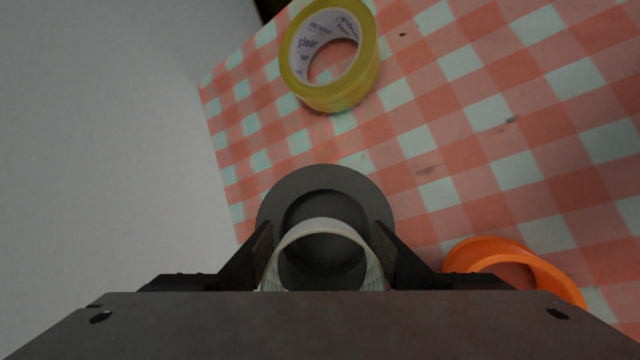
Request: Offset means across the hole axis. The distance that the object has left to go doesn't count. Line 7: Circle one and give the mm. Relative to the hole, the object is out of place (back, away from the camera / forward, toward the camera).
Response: Back, away from the camera, 20.5 mm
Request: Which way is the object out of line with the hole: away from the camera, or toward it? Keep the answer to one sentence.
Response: It is out of line away from the camera.
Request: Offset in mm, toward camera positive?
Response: -20.5 mm
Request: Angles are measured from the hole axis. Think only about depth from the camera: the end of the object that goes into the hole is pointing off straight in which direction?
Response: Away from the camera
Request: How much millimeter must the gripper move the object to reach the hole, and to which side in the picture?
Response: 4.0 mm to the right
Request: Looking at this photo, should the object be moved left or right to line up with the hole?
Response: It should be moved right.
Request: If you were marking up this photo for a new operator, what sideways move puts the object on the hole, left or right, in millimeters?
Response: Right, 4.0 mm
